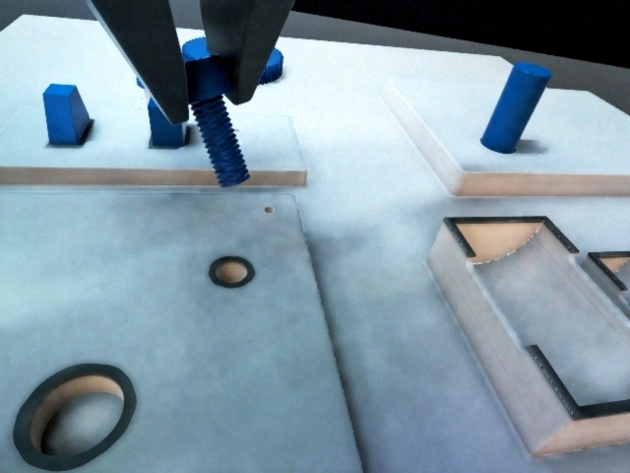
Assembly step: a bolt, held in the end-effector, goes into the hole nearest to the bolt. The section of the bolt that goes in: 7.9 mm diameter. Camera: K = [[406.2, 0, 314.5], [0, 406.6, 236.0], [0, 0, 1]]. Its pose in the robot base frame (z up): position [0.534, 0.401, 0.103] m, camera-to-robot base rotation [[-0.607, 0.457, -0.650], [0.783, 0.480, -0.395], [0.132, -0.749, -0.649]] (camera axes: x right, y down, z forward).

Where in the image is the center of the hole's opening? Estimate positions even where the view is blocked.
[231, 271]

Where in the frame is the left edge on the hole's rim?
[215, 271]

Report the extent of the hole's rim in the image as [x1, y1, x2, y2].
[215, 260, 247, 282]

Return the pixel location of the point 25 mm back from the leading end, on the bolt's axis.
[197, 75]

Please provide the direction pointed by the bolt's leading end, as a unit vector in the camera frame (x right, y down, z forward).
[0.25, 0.87, 0.42]

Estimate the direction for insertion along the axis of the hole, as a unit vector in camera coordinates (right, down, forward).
[-0.13, 0.75, 0.65]

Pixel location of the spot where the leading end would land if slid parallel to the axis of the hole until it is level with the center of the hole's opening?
[234, 264]

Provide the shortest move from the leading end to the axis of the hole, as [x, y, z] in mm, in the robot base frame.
[2.4, 1.5, 0.0]

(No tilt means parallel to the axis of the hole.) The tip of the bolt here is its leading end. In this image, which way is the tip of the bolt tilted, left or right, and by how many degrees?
Right, 19 degrees

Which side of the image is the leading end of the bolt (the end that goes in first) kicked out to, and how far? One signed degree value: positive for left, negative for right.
-19°

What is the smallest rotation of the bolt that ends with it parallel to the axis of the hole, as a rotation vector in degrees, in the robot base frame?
[-27, -1, 0]

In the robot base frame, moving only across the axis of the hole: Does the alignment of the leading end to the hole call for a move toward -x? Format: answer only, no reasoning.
no

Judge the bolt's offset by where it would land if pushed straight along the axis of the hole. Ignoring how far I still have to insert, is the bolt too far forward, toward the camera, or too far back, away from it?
It's too far back.

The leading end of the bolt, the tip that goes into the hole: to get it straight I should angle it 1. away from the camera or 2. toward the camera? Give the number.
1
